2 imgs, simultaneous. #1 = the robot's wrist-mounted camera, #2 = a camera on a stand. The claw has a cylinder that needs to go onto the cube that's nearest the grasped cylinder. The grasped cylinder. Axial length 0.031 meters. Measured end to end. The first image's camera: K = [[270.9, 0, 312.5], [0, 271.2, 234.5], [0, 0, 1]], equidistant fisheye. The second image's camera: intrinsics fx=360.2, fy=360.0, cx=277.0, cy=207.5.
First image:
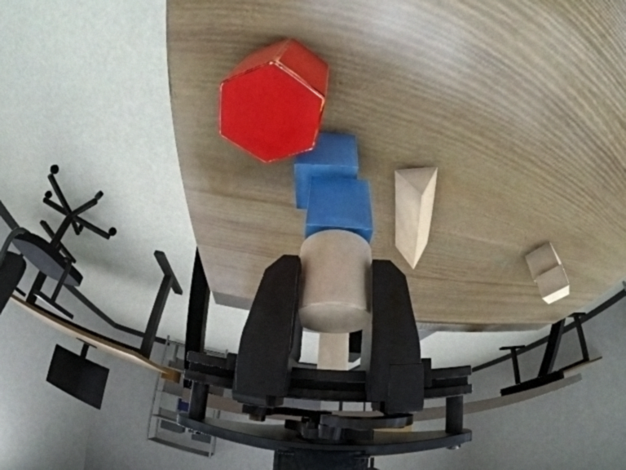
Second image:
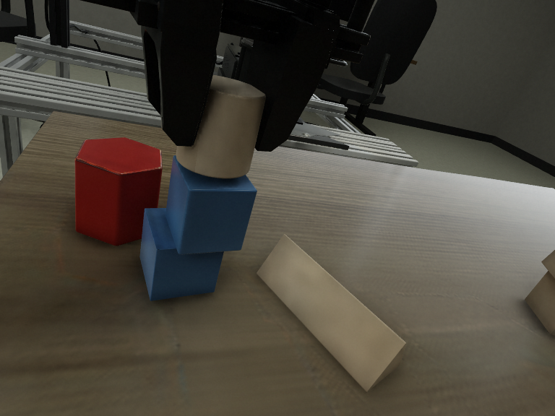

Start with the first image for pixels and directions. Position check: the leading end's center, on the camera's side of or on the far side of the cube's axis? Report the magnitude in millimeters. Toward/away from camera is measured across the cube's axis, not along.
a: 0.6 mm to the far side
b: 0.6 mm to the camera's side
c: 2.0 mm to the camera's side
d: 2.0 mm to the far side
c

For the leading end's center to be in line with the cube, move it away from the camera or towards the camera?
Away

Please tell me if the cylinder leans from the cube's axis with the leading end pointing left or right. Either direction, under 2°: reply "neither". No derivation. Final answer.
neither

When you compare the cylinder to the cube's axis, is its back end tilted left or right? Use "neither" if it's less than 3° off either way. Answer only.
neither

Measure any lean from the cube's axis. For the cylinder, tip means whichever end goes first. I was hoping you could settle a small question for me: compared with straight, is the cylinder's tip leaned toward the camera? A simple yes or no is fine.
No

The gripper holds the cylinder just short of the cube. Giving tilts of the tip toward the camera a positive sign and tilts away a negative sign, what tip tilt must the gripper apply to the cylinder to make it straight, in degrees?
+2°

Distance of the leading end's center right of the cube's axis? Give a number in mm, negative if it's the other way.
-0.2
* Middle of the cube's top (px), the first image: (336, 248)
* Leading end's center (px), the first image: (335, 251)
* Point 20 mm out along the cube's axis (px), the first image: (335, 290)
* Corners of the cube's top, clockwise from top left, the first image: (304, 224), (374, 229), (362, 267), (304, 263)
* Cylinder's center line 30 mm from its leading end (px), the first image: (332, 319)
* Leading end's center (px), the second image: (213, 162)
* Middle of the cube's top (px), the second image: (214, 172)
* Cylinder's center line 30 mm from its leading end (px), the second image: (226, 86)
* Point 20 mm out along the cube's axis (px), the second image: (223, 124)
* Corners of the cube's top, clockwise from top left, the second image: (172, 154), (234, 158), (258, 190), (188, 189)
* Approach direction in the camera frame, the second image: [-0.26, 0.84, 0.48]
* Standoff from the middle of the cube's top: 3.1 mm
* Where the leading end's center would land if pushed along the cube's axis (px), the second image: (212, 169)
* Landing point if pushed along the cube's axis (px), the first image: (336, 245)
